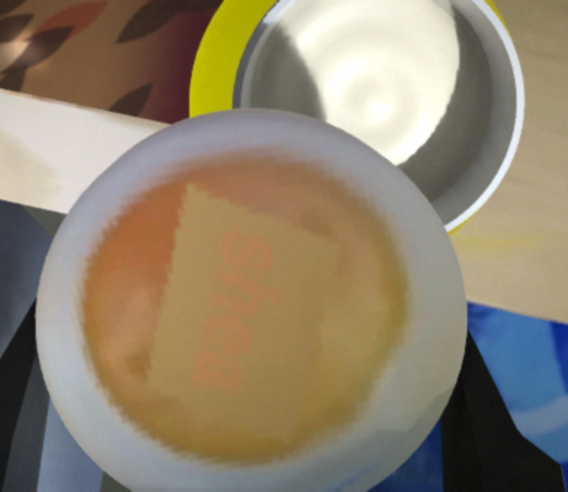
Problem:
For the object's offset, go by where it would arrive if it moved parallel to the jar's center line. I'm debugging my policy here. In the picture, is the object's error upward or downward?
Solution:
Downward
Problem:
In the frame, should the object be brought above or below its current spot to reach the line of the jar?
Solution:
Above
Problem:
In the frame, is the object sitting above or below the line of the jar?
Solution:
Below
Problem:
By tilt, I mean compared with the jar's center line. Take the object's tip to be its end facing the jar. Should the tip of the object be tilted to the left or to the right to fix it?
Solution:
The tip should be tilted to the right.
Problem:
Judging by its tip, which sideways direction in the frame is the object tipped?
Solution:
Left
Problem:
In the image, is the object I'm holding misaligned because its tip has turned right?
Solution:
No
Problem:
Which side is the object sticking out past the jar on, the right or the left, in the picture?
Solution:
left
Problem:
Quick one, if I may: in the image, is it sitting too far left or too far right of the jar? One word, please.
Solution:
left
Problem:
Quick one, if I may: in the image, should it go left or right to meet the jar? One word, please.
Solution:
right
